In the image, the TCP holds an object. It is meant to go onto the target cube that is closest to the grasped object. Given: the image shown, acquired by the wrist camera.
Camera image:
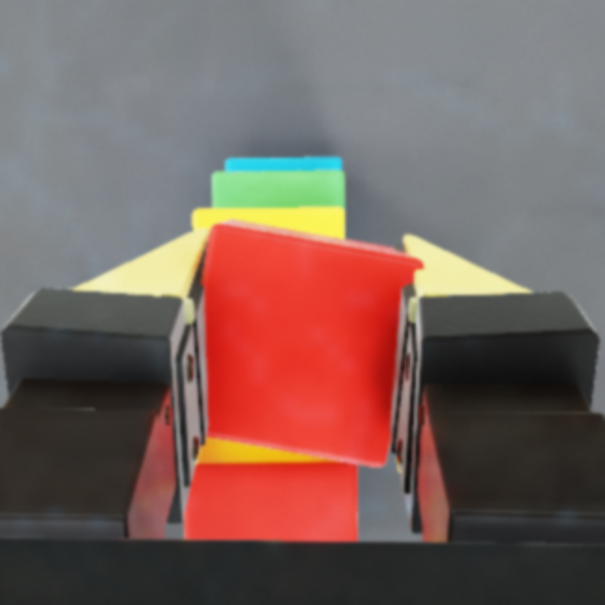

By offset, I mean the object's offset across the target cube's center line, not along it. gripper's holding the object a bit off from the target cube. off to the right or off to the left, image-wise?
to the right
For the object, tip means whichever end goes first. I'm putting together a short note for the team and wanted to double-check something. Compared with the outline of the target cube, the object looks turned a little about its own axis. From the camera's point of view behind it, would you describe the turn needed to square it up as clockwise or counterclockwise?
Counterclockwise
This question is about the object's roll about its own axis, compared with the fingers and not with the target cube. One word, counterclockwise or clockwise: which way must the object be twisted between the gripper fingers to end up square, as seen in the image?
counterclockwise
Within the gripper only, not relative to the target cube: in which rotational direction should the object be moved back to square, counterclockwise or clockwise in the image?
Counterclockwise
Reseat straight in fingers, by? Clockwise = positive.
-10°
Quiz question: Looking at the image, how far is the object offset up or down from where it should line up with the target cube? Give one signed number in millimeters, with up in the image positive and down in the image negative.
-4.7 mm
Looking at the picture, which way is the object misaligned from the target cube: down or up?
Down
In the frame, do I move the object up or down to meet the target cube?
up
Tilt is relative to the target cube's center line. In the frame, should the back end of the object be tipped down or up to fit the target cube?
up
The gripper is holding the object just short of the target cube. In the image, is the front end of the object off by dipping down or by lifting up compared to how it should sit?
up
